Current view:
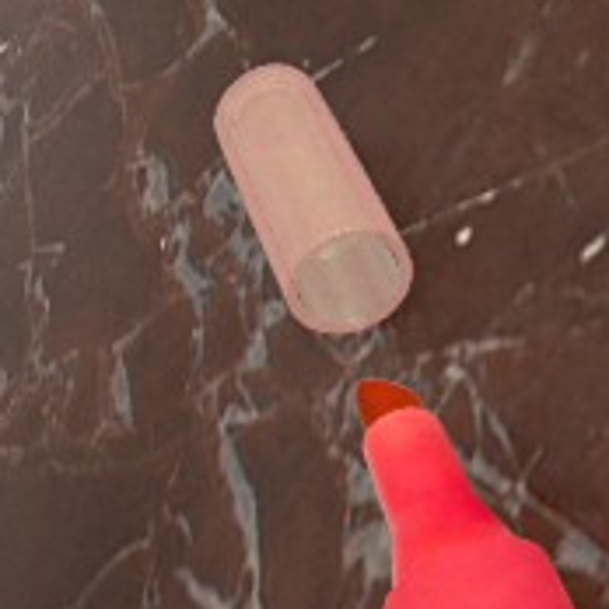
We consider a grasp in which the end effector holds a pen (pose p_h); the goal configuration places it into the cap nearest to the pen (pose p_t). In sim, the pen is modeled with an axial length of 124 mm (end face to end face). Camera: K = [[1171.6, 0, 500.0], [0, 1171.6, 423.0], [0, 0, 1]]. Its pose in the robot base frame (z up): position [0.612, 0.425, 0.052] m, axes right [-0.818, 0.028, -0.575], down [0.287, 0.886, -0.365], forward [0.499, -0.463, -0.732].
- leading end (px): (381, 388)
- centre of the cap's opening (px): (350, 283)
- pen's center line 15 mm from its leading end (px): (427, 498)
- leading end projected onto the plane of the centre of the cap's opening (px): (327, 271)

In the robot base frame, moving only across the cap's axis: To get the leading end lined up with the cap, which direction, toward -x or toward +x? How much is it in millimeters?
0 mm

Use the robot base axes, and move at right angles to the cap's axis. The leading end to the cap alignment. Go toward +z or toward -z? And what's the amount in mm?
3 mm -z

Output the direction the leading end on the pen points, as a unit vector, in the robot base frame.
[0.41, -0.91, -0.04]

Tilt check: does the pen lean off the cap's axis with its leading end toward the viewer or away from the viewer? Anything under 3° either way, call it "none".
none

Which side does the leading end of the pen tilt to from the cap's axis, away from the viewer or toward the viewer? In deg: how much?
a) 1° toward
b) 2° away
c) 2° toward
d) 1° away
b

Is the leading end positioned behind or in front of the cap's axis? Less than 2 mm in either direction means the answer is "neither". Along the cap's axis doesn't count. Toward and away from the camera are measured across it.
in front

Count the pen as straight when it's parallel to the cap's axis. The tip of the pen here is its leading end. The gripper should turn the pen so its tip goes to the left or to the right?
So the tip goes to the left.

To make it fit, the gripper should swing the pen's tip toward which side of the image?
Left

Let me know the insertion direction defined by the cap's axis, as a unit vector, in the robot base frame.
[0.42, -0.91, 0.00]

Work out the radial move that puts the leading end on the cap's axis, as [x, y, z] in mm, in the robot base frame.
[-0.3, -0.1, -3.4]
